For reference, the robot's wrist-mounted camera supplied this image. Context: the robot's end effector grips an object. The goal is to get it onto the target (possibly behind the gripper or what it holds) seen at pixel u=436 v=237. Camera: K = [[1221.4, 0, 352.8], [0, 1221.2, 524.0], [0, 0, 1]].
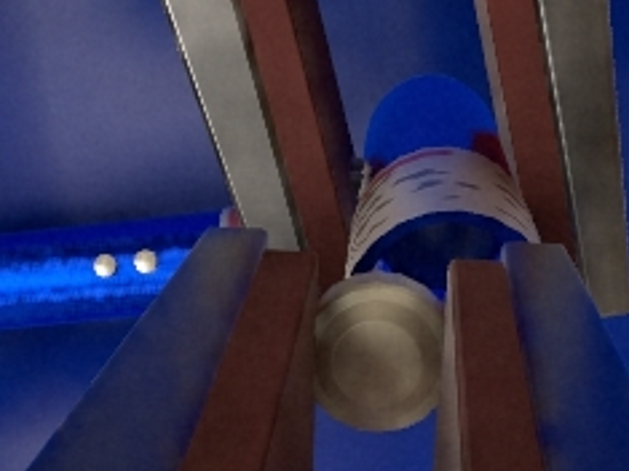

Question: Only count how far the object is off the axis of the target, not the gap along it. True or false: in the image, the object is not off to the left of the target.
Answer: False

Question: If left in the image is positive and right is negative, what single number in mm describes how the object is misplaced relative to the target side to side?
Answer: +3.8 mm
